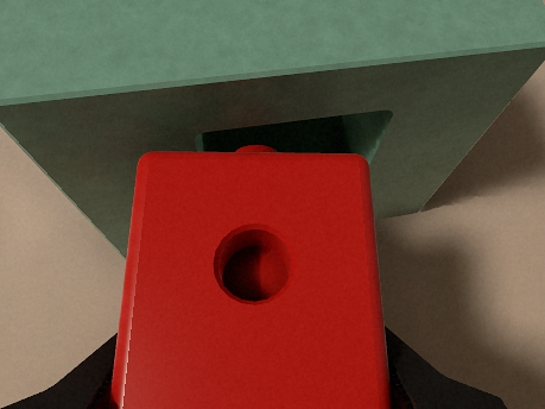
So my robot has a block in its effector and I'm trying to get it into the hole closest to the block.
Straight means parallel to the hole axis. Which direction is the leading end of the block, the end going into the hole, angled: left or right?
right
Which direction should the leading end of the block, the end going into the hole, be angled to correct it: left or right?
left
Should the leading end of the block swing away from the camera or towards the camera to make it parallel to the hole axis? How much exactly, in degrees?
Away, 0.2°
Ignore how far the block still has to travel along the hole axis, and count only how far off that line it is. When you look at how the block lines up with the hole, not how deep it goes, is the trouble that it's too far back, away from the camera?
No
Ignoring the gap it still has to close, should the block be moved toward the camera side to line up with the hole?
No
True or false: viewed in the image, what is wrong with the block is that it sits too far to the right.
False
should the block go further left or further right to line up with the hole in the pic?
further right
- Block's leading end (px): [256, 151]
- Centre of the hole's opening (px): [291, 166]
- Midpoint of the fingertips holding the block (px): [255, 309]
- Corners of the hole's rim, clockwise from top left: [192, 133], [396, 108], [358, 189], [211, 211]
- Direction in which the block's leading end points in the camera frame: [-0.03, -0.92, 0.40]
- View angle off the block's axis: 63.1°
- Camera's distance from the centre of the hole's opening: 10.3 cm
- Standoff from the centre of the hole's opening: 1.1 mm
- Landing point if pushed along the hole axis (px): [256, 146]
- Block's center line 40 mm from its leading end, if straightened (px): [296, 375]
